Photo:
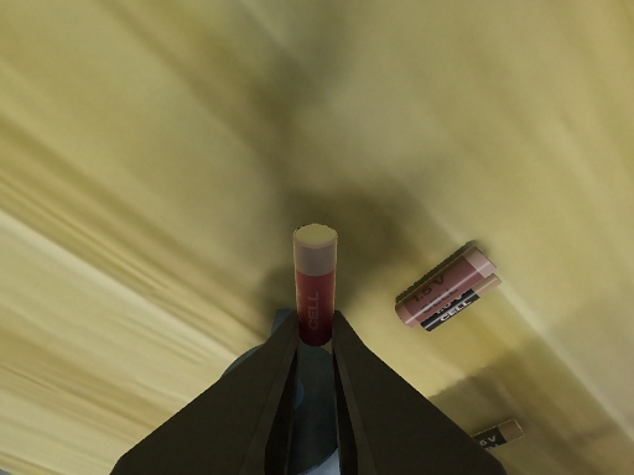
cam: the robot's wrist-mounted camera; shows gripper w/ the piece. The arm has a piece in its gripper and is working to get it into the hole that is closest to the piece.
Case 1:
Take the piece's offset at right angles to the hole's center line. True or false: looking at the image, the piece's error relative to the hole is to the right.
True

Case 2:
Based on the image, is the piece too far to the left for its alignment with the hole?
No

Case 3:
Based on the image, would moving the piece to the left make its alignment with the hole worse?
No

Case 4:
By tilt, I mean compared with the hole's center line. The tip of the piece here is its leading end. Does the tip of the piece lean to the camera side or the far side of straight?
It leans to the far side, by 6°.

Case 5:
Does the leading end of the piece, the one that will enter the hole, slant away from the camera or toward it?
away

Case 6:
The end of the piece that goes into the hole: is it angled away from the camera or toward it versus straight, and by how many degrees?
Away from the camera, 6°

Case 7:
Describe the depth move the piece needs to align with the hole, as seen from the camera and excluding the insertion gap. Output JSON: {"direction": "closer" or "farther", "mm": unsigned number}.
{"direction": "closer", "mm": 16}

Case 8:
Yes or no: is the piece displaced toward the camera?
No

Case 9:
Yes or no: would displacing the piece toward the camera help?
Yes
